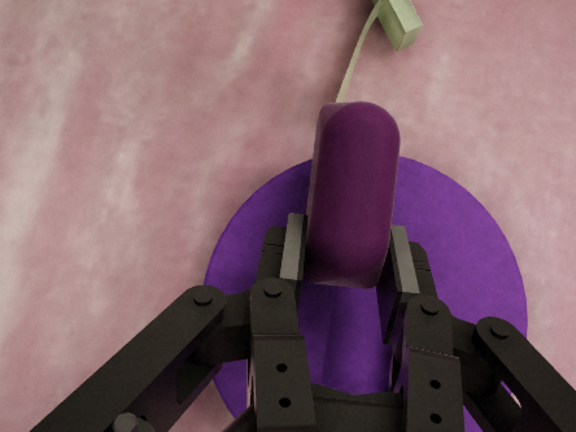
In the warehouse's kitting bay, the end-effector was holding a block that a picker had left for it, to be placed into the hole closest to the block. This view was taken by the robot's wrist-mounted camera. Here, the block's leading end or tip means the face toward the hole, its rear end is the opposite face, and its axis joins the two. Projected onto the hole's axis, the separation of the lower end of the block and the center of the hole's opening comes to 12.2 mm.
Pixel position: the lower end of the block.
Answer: (344, 199)

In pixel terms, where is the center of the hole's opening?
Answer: (366, 310)

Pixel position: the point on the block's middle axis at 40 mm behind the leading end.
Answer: (358, 185)

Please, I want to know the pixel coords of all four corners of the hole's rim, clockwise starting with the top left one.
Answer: (339, 224), (410, 233), (394, 400), (320, 391)

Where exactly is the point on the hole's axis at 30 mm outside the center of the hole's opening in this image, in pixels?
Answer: (380, 312)

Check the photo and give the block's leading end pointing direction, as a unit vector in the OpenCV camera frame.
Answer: [-0.03, 0.08, 1.00]

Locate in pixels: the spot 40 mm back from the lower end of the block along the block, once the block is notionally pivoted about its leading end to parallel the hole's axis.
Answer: (359, 175)

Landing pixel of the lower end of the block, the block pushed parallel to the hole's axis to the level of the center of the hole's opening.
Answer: (340, 205)

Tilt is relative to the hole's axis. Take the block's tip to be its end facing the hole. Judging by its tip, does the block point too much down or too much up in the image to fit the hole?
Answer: up

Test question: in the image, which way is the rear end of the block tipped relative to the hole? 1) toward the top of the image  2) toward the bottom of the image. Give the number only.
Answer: 2

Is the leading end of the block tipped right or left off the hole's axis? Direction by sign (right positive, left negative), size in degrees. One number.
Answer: 1

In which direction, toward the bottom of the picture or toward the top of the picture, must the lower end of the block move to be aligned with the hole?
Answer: Down

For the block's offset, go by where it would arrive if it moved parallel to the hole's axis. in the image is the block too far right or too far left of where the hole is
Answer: too far left

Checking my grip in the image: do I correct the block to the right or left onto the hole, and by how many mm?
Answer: Right, 9.7 mm
